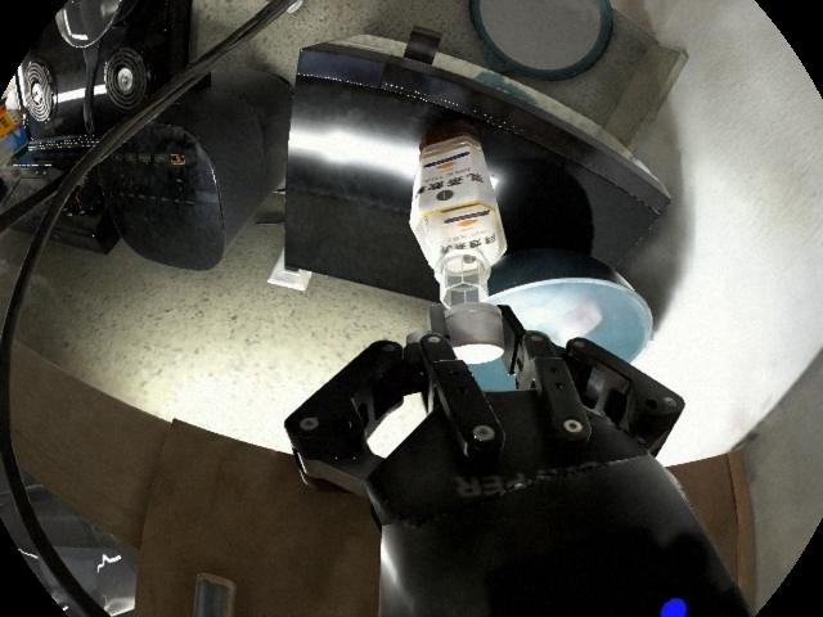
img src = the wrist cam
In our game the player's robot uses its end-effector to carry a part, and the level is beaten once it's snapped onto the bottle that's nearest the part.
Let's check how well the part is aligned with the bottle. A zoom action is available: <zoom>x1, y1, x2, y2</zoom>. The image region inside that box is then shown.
<zoom>390, 260, 520, 390</zoom>
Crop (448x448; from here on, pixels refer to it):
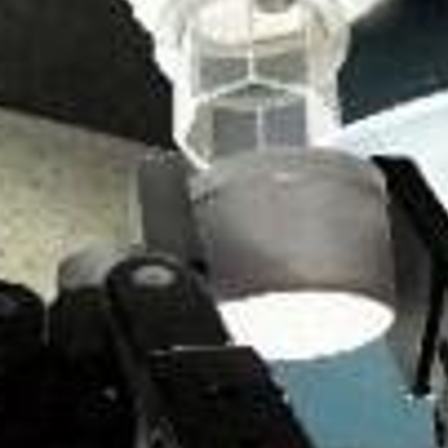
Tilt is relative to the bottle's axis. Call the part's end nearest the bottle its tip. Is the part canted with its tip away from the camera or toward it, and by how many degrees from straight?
Tip toward the camera, 14°
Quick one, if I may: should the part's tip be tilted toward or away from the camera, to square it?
Away
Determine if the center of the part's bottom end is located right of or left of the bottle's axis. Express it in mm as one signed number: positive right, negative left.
3.3
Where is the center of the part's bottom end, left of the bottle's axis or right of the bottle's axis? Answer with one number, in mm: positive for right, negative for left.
3.3
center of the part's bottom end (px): (282, 191)
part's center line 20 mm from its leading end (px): (290, 317)
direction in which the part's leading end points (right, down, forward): [0.01, -0.90, 0.43]
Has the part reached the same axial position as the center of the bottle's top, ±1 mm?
no
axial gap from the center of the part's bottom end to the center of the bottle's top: 11.5 mm
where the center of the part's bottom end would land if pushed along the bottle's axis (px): (278, 134)
